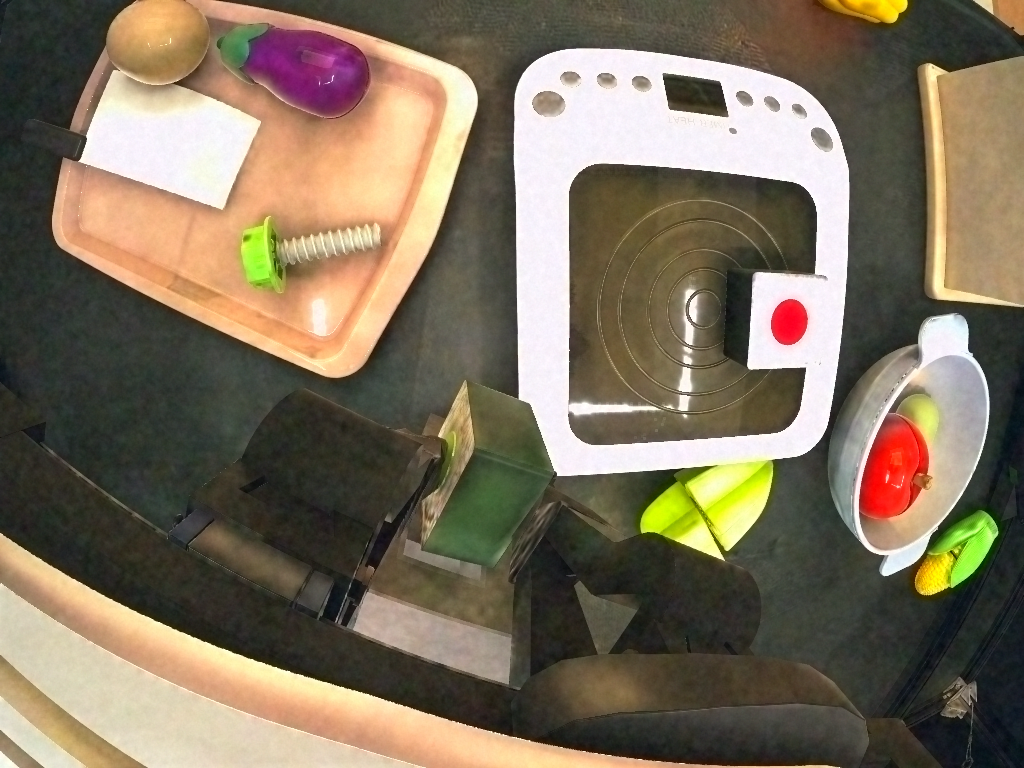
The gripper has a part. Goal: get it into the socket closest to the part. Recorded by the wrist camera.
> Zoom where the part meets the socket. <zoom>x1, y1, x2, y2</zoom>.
<zoom>310, 330, 600, 620</zoom>
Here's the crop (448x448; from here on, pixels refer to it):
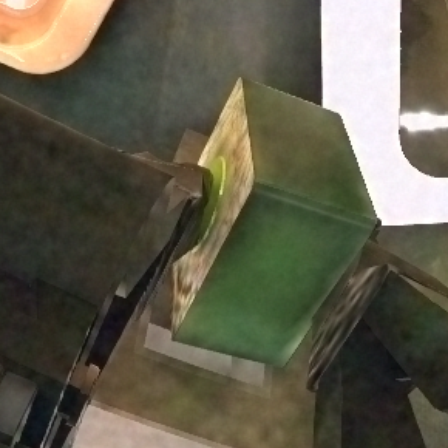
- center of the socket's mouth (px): (212,310)
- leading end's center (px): (221,290)
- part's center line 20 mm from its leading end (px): (262,215)
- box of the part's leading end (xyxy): [169, 218, 281, 372]
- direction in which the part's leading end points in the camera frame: [-0.44, 0.83, 0.35]
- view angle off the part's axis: 52°
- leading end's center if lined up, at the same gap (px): (221,290)
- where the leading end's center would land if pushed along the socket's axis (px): (212,310)
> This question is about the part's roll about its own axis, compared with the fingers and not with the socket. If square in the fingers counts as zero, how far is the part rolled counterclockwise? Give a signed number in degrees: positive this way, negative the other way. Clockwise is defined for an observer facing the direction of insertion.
12
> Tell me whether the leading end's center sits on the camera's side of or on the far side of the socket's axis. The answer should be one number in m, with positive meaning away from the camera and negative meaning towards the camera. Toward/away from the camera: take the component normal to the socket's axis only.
-0.0001
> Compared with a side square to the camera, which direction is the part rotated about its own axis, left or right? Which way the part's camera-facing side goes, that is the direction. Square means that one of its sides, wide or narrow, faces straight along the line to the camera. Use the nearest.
right
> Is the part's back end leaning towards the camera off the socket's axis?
yes
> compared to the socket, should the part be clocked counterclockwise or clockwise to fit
clockwise
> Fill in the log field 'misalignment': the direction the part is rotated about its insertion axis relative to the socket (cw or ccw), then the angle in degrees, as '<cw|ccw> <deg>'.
ccw 10
